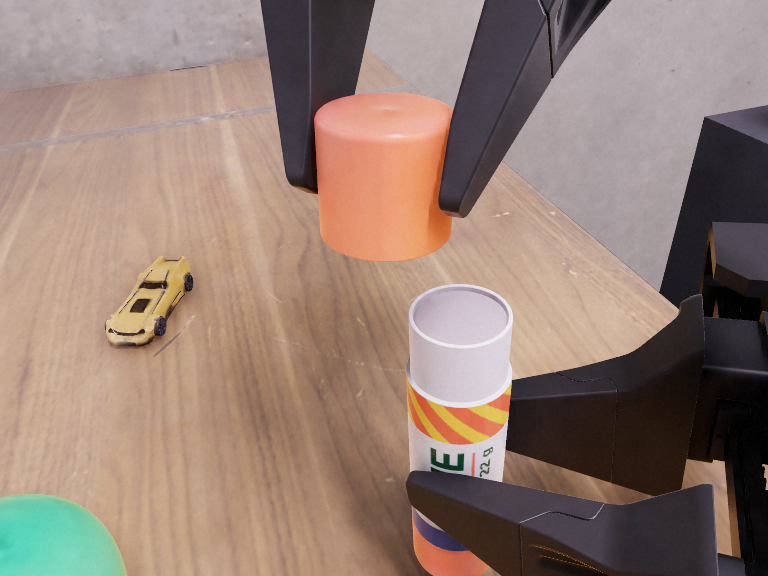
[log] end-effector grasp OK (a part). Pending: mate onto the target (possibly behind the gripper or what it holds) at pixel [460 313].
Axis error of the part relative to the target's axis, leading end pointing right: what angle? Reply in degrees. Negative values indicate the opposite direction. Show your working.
Leading end at [385, 228]
20 mm back along its center line: [385, 136]
If it were straight, that would be at [380, 137]
The difference has a component of 5.5 px right
At about 5.22 px/mm, that's 5.5 / 5.22 = 1.1 mm
Its upper end leans asin(1.1 / 20) = 3° that way, so its leading end points left
=> -3
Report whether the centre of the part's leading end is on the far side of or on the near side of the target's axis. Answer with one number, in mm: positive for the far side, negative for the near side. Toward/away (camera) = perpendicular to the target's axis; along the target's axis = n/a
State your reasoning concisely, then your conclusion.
Leading end at [385, 228], target at [460, 313]
Gap along the axis ≈ 25.5 mm
Pushed straight on, it lands at [391, 323]
Its miss has a component of 9.8 px to the near side
Scale that way ≈ 2.62 px/mm
Offset = 9.8 / 2.62 = 3.7 mm
=> -3.7
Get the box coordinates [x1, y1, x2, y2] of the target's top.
[408, 283, 513, 347]
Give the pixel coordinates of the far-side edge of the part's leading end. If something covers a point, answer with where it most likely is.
[388, 200]
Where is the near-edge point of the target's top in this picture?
[463, 347]
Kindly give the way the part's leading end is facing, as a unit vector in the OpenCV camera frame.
[0.00, 0.84, 0.55]
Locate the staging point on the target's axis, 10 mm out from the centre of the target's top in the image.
[461, 278]
